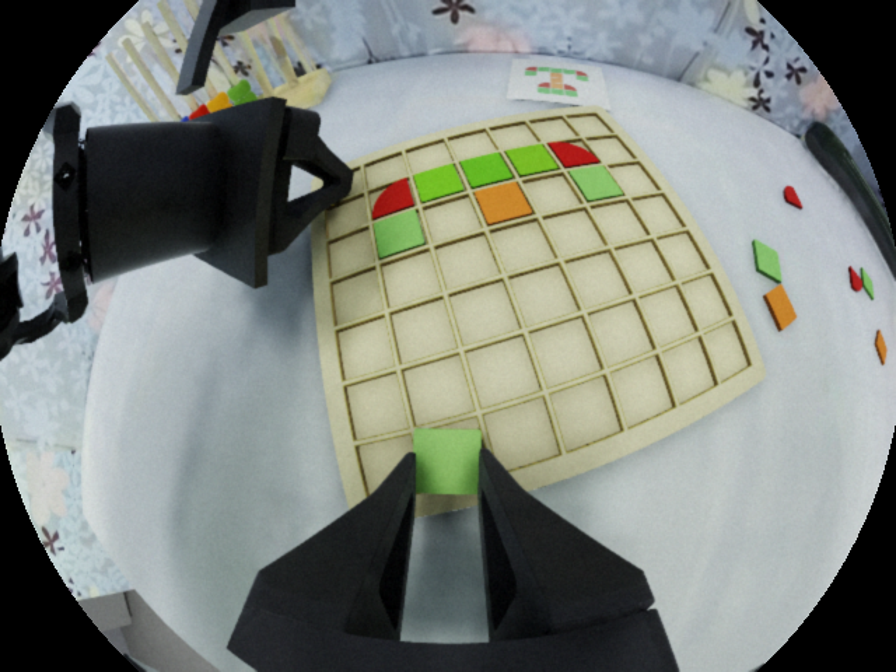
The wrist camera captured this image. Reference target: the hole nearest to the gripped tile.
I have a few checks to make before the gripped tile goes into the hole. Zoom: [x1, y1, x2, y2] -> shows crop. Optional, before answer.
[370, 370, 540, 540]
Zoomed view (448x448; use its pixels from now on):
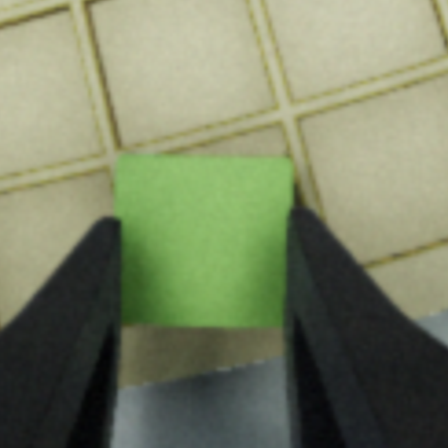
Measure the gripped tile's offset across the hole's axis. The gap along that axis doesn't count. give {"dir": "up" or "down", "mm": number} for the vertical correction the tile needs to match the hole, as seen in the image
{"dir": "up", "mm": 1.6}
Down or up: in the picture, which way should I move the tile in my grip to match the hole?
up
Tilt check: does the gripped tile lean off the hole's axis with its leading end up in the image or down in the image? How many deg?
Hard to tell from this view: somewhere between 8° up and 27° down. A closer look or another angle would help.
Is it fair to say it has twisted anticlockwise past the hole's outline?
No
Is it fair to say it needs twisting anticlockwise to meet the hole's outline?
Yes
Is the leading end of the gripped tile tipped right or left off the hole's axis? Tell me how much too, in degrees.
Hard to tell from this view: somewhere between 34° left and 1° right. A closer look or another angle would help.
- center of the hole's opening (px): (220, 222)
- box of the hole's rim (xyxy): [121, 122, 323, 316]
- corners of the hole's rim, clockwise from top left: (121, 164), (280, 122), (323, 277), (160, 316)
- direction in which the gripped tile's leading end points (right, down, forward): [0.06, 0.23, 0.97]
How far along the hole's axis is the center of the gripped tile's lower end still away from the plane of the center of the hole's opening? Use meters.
Unclear from nearly end-on: probably 0.0000 to 0.0140 m. A side view would help.
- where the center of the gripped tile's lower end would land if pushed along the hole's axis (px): (215, 232)
